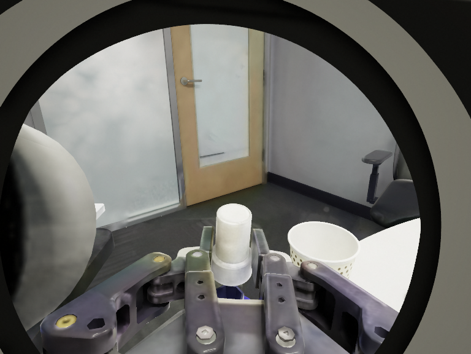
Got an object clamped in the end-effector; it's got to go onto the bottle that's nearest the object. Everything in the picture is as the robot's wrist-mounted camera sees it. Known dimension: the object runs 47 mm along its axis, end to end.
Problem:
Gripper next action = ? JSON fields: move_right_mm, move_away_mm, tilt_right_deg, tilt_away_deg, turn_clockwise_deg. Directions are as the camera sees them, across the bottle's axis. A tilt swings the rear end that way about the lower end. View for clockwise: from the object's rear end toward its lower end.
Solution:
{"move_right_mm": -2.6, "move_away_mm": 2.1, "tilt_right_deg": -4, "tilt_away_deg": 9, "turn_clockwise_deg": 0}
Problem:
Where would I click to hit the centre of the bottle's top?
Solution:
(227, 295)
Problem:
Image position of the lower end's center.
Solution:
(230, 269)
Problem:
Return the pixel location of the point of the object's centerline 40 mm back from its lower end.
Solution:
(233, 222)
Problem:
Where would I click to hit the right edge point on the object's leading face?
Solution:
(251, 269)
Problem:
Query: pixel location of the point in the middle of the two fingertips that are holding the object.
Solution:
(232, 240)
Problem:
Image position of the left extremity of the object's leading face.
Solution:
(209, 269)
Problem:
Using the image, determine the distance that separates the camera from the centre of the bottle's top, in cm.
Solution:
21.6 cm
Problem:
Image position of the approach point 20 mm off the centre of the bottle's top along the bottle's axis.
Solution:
(227, 272)
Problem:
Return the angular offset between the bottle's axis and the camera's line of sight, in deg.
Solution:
47°
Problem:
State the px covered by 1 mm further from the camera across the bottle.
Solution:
1.0
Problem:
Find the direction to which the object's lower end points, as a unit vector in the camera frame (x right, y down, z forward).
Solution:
[-0.06, 0.88, 0.47]
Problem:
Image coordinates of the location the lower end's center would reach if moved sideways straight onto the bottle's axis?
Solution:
(226, 267)
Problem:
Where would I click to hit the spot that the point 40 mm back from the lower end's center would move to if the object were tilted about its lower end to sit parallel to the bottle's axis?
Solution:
(229, 216)
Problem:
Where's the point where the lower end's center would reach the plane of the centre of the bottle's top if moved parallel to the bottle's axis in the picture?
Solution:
(231, 297)
